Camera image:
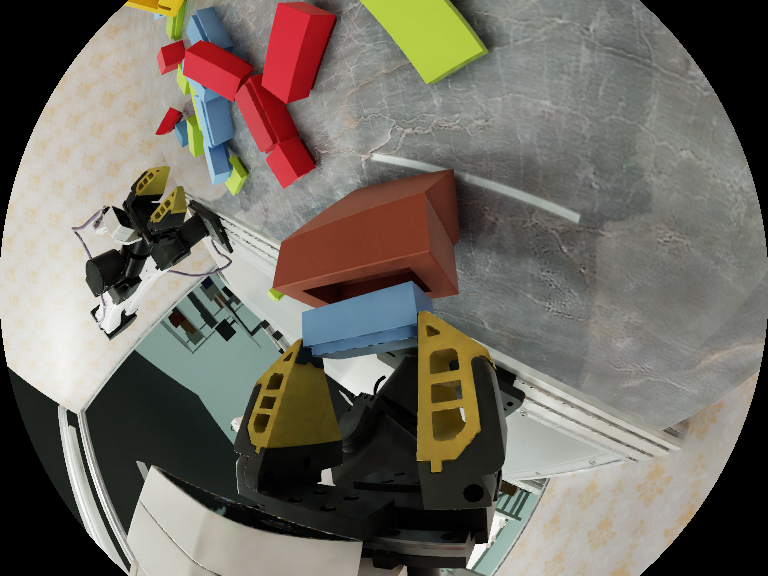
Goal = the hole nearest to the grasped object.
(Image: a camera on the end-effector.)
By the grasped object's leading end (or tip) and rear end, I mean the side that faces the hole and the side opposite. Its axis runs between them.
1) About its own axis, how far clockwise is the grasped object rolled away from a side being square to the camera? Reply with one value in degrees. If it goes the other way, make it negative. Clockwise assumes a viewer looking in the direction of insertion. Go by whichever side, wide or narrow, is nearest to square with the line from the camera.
-27
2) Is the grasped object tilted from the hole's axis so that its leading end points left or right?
Left
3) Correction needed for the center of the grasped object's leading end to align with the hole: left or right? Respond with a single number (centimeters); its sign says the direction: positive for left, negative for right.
0.06
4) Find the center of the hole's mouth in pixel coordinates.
(365, 291)
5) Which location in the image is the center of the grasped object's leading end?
(366, 305)
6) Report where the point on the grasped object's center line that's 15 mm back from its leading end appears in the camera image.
(368, 333)
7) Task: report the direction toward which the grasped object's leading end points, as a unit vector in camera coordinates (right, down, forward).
[-0.12, -0.92, 0.37]
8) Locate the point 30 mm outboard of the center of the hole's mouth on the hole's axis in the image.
(363, 346)
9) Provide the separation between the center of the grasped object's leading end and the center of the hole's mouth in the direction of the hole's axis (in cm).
0.82
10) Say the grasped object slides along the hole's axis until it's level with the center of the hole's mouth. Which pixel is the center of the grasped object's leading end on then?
(366, 291)
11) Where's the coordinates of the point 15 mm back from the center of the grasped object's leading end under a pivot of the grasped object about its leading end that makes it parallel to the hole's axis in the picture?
(365, 333)
